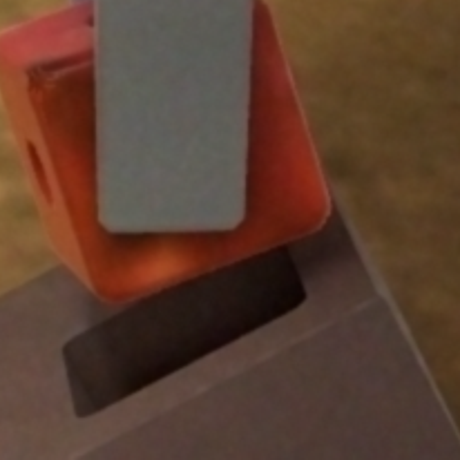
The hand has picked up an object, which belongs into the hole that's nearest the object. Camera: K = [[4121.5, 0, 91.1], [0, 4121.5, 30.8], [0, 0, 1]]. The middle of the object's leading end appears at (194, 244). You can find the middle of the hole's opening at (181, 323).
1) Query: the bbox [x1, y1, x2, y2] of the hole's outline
[60, 229, 309, 423]

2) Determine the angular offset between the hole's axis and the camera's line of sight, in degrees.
72 degrees

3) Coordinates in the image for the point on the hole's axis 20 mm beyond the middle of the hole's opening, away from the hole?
(112, 198)

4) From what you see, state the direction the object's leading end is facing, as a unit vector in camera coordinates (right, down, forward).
[0.30, 0.93, 0.22]

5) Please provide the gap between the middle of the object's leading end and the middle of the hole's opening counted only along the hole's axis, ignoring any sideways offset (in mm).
8 mm

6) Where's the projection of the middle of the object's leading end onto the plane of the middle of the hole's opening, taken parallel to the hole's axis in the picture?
(221, 295)

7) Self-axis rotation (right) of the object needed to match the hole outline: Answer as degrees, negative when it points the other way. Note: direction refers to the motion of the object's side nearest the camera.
-9

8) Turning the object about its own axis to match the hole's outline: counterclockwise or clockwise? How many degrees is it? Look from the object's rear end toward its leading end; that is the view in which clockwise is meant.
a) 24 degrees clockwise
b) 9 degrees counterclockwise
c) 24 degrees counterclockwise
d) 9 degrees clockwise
d

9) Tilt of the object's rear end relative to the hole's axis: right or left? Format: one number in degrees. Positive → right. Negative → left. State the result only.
10

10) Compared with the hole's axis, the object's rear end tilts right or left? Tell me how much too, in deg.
Right, 10 degrees

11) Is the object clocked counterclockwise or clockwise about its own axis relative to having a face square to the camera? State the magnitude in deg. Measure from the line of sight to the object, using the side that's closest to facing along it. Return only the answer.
Counterclockwise, 9 degrees

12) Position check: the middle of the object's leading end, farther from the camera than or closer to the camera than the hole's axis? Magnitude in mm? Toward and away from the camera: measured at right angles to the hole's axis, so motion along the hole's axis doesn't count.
Farther, 2 mm

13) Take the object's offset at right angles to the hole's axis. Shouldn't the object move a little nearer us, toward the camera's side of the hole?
Yes
